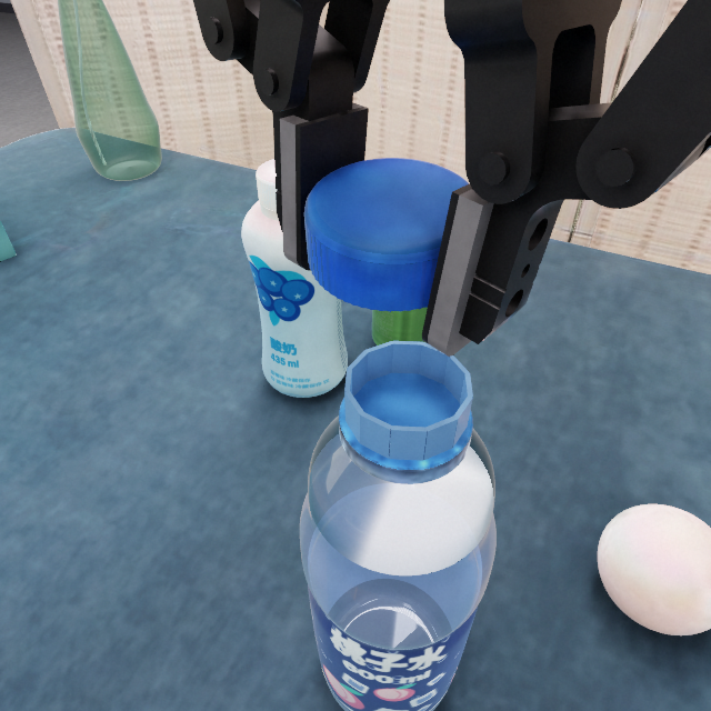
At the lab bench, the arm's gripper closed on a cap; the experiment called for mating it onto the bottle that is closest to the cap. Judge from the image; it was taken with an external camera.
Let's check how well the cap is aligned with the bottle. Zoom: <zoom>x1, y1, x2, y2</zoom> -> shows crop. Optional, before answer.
<zoom>190, 90, 590, 490</zoom>
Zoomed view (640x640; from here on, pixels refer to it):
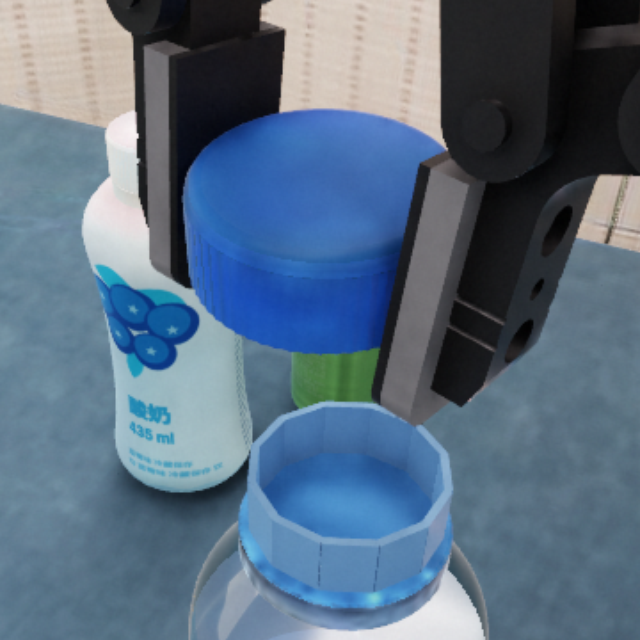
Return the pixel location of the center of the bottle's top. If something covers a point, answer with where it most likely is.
[349, 467]
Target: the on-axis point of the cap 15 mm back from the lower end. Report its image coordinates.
[325, 176]
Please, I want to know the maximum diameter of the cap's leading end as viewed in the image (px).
268 px
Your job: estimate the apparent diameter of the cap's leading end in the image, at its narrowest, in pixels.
166 px
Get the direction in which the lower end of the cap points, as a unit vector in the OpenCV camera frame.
[0.02, 0.67, 0.74]
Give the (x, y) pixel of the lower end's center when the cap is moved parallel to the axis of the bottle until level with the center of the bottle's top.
[314, 423]
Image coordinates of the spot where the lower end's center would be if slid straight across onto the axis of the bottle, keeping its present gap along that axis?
[364, 305]
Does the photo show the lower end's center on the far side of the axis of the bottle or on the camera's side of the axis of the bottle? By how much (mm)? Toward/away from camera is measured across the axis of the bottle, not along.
far side, 10 mm
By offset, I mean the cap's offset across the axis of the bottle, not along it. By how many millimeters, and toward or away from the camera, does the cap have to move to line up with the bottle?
10 mm toward the camera.
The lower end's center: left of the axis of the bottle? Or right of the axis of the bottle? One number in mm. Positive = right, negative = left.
-6
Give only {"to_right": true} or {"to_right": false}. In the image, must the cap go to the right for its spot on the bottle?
{"to_right": true}
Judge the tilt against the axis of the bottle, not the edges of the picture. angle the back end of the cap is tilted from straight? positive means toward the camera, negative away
+6°
